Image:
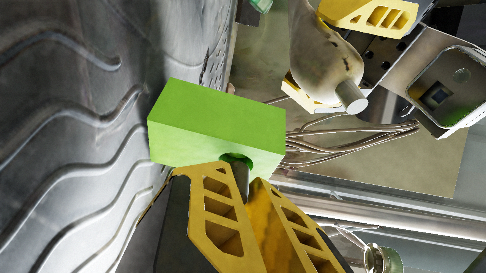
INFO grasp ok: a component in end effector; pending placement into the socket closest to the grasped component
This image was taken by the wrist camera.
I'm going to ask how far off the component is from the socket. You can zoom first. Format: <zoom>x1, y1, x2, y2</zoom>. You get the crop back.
<zoom>190, 120, 290, 220</zoom>
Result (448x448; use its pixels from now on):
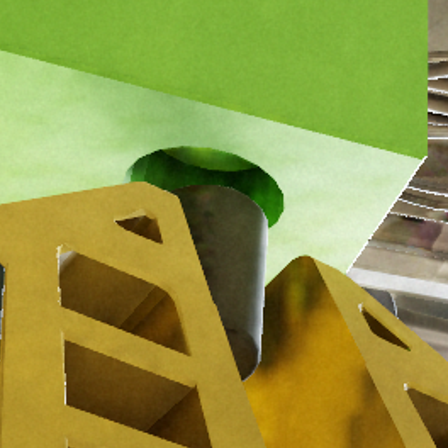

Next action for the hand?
Swing the component's rear end 4 degrees left and 9 degrees away from the camera, pivoting on its leading end. Then push it straight in.
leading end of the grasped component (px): (206, 224)
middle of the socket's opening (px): (203, 196)
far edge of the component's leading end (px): (200, 263)
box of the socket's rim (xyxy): [122, 146, 284, 241]
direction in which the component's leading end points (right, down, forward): [0.03, -0.65, 0.76]
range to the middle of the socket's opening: 12.3 cm
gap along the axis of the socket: 4.0 mm
